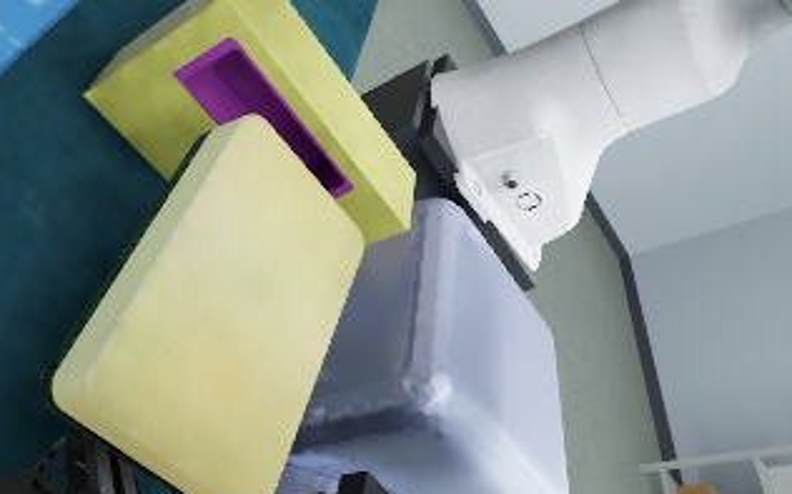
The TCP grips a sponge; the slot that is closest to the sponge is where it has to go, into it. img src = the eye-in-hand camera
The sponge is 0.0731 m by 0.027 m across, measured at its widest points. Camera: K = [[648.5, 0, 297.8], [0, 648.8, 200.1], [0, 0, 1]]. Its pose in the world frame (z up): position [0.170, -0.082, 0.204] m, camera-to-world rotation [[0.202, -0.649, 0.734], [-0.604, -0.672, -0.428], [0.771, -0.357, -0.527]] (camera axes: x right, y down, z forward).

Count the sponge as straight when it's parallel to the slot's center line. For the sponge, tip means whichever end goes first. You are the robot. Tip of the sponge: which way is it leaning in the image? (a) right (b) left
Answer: a
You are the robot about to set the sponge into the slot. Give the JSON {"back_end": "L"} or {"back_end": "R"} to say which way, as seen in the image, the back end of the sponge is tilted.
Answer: {"back_end": "L"}
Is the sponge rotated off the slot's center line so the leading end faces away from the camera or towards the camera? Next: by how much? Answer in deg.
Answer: towards, 11 degrees
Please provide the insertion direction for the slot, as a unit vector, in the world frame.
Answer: [1.00, 0.00, 0.00]
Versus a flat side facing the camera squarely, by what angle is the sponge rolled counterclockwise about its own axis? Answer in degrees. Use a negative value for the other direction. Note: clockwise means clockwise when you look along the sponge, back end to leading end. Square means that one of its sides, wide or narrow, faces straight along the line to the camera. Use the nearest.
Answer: -33
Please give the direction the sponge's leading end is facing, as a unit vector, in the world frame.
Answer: [0.98, 0.02, 0.21]
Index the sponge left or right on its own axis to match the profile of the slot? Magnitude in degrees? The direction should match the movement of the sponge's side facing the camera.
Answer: 0 degrees
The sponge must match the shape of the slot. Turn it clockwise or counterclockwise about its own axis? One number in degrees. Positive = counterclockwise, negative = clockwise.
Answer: 0
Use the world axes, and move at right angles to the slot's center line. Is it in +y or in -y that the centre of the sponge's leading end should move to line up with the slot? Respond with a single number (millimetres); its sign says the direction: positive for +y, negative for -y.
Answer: 10
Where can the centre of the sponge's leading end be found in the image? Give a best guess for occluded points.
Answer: (290, 183)
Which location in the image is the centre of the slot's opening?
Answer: (267, 133)
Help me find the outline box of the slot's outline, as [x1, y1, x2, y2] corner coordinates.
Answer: [182, 46, 346, 206]
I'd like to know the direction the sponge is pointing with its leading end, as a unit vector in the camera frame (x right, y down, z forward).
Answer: [0.35, -0.73, 0.59]
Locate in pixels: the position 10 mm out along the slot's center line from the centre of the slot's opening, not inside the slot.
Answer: (261, 147)
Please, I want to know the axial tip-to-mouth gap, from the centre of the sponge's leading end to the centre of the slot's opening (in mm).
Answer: 29 mm
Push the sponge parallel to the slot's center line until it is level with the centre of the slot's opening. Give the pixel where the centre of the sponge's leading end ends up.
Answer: (305, 138)
